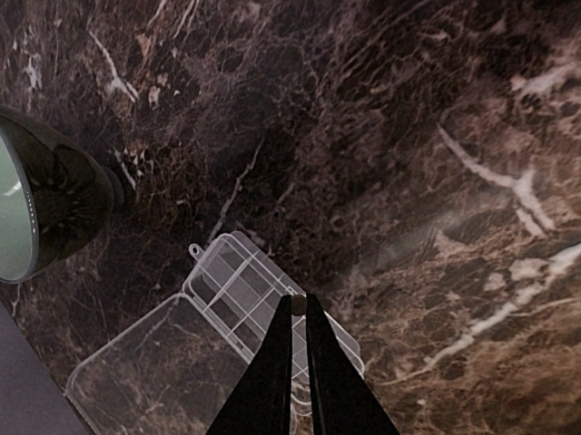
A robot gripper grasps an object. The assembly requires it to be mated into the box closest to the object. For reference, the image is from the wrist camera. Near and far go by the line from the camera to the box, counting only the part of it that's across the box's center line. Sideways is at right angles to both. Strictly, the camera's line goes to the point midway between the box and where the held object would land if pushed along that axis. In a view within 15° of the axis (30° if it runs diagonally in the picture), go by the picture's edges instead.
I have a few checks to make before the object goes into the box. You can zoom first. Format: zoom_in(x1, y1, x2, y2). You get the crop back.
zoom_in(210, 180, 430, 400)
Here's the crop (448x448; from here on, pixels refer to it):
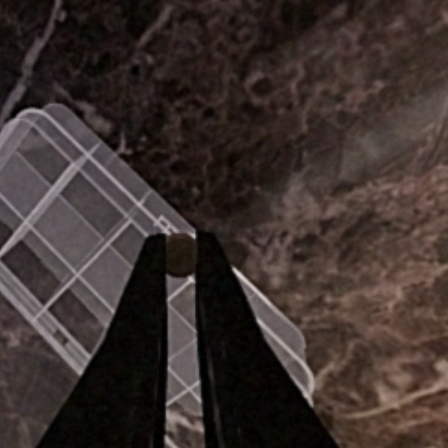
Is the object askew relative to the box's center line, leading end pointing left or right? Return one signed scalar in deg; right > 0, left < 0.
-13
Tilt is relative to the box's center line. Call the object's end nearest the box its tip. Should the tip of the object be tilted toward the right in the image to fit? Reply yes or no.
yes
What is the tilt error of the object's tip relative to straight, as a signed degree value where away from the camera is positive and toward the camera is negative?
+8°
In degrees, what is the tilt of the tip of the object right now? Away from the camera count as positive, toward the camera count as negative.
+8°
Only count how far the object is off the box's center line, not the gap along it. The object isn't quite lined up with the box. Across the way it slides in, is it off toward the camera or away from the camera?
toward
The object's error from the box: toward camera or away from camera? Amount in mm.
Toward camera, 21 mm.
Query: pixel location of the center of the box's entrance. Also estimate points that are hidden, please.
(131, 277)
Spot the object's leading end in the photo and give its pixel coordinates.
(179, 248)
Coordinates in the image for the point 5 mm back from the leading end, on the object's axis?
(180, 260)
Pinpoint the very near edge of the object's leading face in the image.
(187, 230)
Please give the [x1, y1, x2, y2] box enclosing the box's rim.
[78, 221, 190, 329]
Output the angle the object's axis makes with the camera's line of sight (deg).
34 degrees
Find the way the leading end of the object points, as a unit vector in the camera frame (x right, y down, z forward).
[0.03, -0.14, 0.99]
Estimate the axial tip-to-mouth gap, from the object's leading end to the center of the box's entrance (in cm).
0.3 cm
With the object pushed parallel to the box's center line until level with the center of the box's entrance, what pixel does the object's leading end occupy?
(182, 241)
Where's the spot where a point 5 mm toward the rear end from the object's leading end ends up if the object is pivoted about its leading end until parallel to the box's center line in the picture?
(175, 260)
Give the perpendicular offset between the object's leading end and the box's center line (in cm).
2.3 cm
